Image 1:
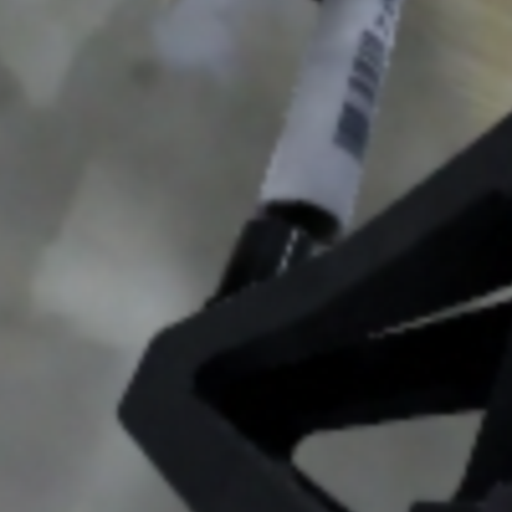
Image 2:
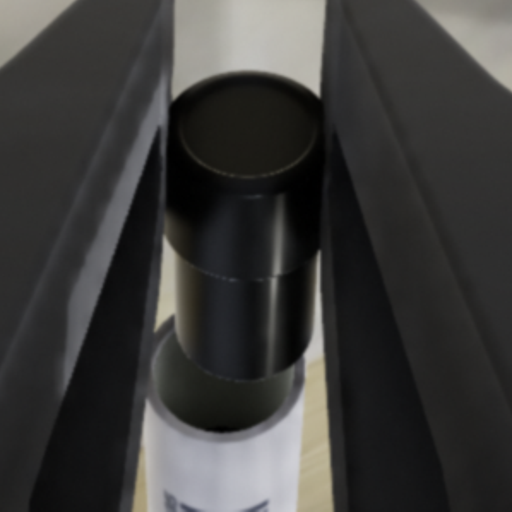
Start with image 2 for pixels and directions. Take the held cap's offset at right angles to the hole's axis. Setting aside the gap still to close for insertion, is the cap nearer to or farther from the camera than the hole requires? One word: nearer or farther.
farther
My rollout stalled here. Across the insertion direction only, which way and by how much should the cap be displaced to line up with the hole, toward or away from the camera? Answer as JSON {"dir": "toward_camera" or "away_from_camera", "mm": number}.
{"dir": "toward_camera", "mm": 2}
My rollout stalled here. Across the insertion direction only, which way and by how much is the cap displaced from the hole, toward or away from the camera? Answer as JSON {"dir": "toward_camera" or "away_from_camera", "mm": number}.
{"dir": "away_from_camera", "mm": 2}
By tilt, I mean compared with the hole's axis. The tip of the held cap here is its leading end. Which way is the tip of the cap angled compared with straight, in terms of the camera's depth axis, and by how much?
Toward the camera, 4°
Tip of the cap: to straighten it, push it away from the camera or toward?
Away
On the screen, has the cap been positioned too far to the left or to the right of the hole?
It has been positioned too far to the right.
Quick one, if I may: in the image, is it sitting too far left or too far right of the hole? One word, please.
right
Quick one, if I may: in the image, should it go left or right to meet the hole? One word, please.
left
